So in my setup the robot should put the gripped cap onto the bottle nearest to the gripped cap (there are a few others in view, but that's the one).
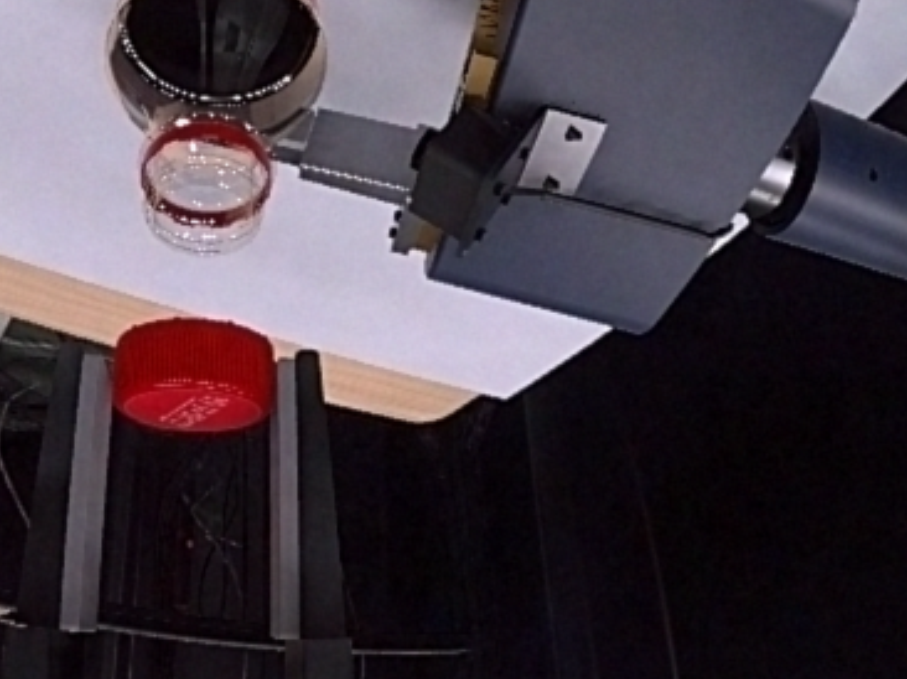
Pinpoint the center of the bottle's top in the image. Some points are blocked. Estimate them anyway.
(203, 221)
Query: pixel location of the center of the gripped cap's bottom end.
(195, 348)
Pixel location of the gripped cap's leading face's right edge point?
(274, 352)
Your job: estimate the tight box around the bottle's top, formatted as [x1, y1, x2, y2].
[145, 181, 260, 257]
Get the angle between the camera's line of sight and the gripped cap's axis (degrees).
67°
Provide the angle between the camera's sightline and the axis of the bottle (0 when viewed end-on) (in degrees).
49°
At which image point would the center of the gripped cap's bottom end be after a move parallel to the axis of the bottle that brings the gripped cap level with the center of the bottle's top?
(204, 220)
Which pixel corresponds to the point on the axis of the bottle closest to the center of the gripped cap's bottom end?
(194, 350)
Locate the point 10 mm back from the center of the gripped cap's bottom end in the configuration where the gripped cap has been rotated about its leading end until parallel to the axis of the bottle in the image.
(192, 395)
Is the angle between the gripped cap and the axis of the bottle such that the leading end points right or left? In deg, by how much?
left, 1°
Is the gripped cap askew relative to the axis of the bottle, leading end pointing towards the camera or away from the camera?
towards
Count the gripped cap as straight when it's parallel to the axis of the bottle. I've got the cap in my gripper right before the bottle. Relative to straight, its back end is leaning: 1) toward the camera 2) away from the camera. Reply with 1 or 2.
2
